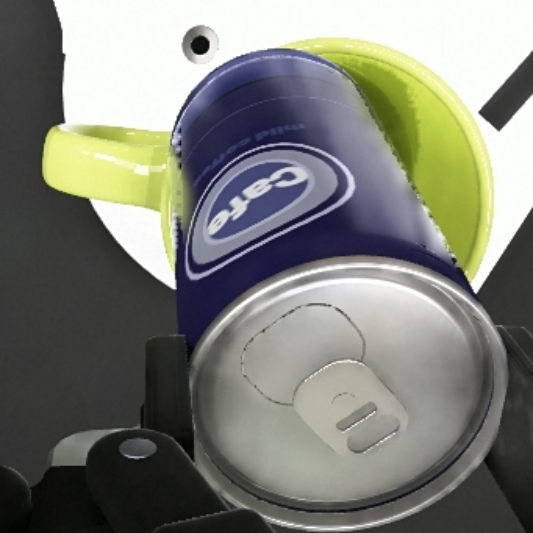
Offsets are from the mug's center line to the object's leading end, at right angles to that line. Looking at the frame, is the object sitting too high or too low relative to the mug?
Too high

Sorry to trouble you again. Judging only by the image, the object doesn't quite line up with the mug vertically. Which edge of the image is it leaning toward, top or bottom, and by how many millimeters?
Top, 16 mm

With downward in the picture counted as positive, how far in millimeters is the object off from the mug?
-16 mm

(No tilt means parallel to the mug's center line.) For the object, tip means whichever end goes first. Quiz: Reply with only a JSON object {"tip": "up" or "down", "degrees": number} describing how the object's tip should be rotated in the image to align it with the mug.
{"tip": "down", "degrees": 17}

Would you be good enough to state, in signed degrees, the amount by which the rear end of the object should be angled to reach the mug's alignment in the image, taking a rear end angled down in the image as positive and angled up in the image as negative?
-17°

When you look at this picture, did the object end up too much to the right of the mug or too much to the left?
left

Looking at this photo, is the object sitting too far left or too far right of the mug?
It's sitting too far left.

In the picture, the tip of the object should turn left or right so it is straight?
right
